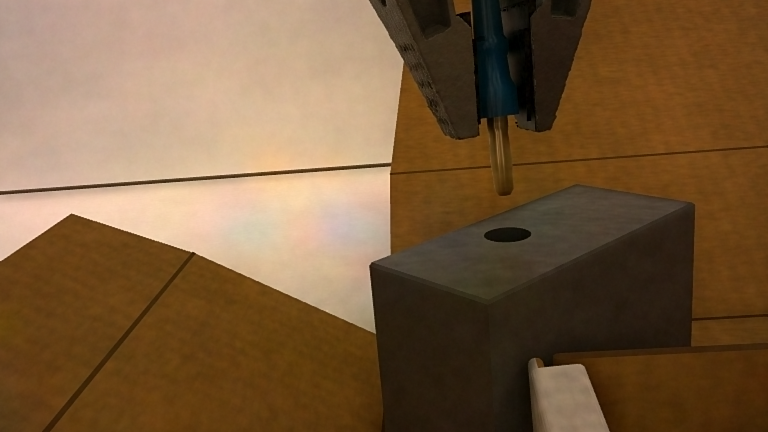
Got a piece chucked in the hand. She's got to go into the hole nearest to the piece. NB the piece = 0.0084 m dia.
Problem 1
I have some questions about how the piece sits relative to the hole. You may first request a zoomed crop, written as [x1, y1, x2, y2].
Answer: [380, 40, 630, 290]
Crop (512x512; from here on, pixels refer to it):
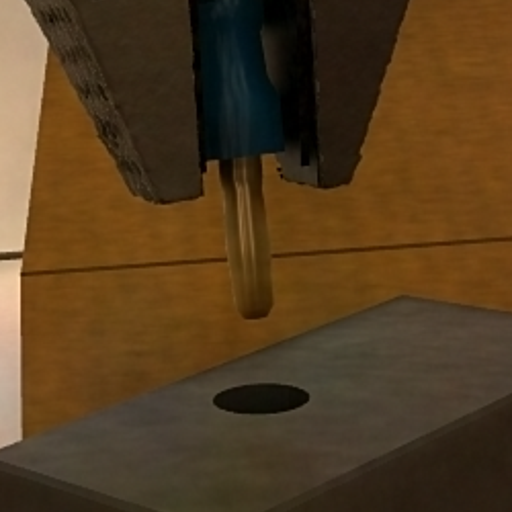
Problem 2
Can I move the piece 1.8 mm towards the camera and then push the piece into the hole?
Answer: No. Swing the piece's rear end 3.2° right and 9.5° towards the camera, pivoting on its leading end. Then make that move, and push it straight in.
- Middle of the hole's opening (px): (261, 398)
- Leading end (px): (255, 319)
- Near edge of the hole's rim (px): (261, 414)
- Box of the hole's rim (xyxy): [213, 383, 310, 414]
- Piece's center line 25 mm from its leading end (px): (228, 49)
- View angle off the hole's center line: 71.2°
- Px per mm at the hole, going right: 10.8
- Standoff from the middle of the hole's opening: 7.2 mm
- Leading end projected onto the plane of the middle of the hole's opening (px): (258, 392)
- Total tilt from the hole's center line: 10.0°
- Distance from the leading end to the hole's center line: 1.8 mm
